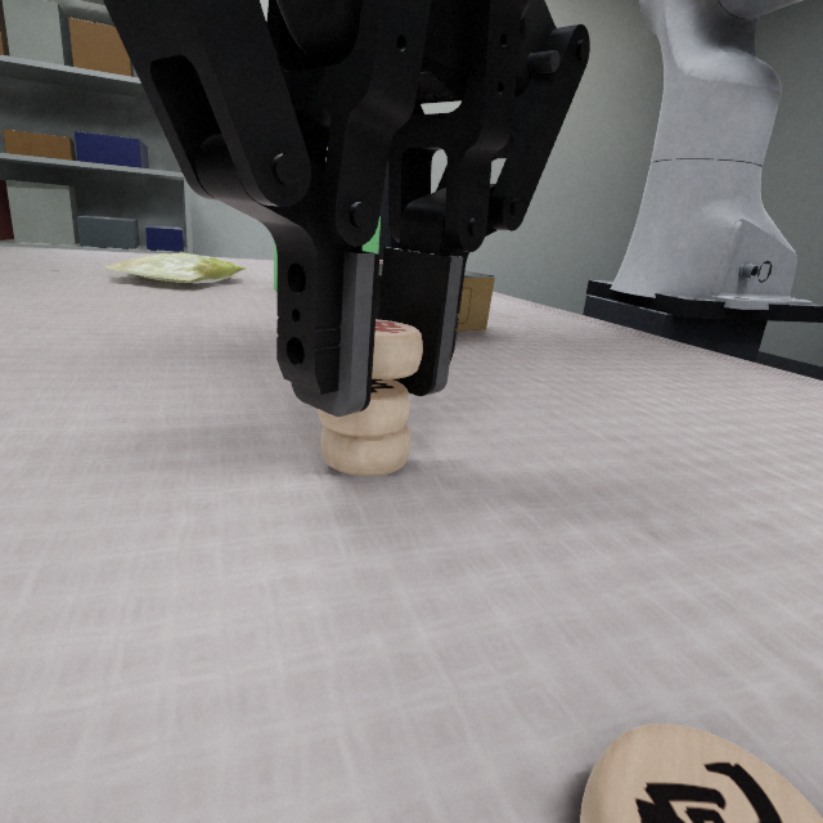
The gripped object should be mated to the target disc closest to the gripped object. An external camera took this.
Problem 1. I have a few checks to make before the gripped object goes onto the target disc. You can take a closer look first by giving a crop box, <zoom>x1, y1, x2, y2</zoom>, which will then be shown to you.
<zoom>250, 280, 450, 480</zoom>
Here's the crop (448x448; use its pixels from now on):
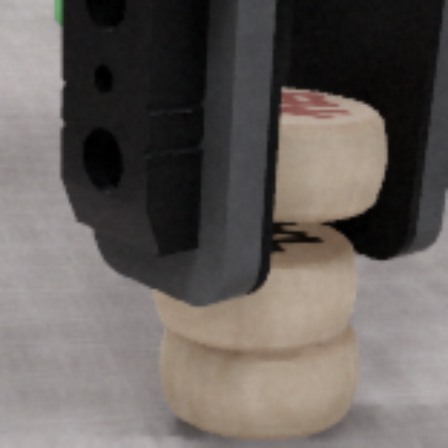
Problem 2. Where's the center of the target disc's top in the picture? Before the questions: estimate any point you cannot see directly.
x=258, y=234
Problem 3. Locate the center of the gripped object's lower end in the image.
x=276, y=196
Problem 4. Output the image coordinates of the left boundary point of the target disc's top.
x=159, y=228
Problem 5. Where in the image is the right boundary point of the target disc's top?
x=354, y=240
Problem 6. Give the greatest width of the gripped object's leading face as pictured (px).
201
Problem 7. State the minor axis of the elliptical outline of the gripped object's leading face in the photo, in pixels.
54
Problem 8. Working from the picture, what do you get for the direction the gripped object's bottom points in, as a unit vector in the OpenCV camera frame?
[-0.09, 0.94, 0.34]
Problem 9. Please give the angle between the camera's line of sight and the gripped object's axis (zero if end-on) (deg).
75
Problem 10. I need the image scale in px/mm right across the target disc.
8.4
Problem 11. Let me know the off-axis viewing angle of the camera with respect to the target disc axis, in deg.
74
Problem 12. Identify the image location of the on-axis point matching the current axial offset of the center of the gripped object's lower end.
x=260, y=191
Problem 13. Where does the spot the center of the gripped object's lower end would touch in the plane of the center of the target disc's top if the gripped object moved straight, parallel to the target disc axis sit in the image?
x=274, y=239
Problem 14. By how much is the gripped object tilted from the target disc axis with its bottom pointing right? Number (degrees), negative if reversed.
-1
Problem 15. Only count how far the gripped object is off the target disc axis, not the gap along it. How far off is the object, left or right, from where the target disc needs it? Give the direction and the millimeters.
2.0 mm right
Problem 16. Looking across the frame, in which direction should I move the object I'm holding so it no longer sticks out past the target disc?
To the left.
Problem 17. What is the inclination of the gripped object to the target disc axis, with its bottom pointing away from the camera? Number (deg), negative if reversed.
1
